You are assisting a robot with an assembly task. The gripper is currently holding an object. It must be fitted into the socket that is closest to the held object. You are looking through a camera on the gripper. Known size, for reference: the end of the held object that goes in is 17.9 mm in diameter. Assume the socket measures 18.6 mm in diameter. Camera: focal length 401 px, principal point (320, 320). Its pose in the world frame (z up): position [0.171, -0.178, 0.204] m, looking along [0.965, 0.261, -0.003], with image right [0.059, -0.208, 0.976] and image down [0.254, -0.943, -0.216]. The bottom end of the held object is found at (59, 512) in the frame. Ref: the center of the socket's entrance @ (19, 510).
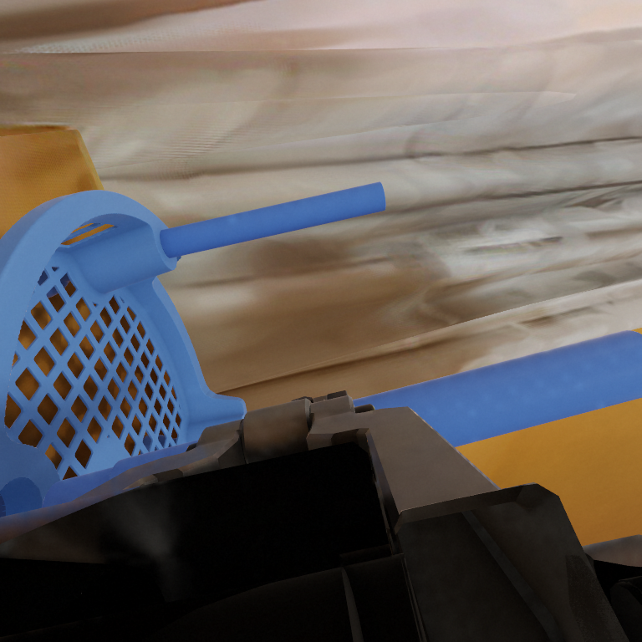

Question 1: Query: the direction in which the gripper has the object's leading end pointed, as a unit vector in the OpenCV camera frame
[-0.97, 0.24, -0.05]
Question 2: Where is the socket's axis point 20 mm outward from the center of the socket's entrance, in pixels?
(84, 496)
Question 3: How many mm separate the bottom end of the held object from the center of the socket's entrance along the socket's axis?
12 mm
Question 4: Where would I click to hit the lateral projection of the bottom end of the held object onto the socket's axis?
(58, 501)
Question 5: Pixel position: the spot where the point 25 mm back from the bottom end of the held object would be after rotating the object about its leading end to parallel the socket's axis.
(141, 494)
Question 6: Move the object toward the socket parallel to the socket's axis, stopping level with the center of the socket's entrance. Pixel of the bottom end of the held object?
(19, 521)
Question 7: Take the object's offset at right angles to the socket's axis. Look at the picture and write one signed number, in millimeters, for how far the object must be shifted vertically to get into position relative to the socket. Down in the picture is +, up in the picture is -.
-3 mm
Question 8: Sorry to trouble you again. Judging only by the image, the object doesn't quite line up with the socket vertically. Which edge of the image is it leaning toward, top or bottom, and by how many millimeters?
Bottom, 3 mm
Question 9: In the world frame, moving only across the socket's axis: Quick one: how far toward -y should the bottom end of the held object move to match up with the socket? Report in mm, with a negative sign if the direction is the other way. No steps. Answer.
-3
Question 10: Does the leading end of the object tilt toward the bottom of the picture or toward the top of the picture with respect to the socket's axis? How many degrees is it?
2.2 deg down
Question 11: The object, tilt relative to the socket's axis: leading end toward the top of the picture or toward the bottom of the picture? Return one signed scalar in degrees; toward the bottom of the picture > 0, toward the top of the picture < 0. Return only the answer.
2.2
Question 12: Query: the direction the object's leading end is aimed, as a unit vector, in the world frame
[-0.04, -0.04, -1.00]
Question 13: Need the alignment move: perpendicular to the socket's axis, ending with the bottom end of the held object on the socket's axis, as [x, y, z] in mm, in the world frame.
[0.0, 3.2, 0.0]
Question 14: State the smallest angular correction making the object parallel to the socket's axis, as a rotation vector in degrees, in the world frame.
[2, -2, 0]
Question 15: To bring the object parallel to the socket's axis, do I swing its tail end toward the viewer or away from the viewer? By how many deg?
2.3 deg toward
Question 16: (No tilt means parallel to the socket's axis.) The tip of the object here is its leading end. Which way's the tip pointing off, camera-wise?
Toward the camera.
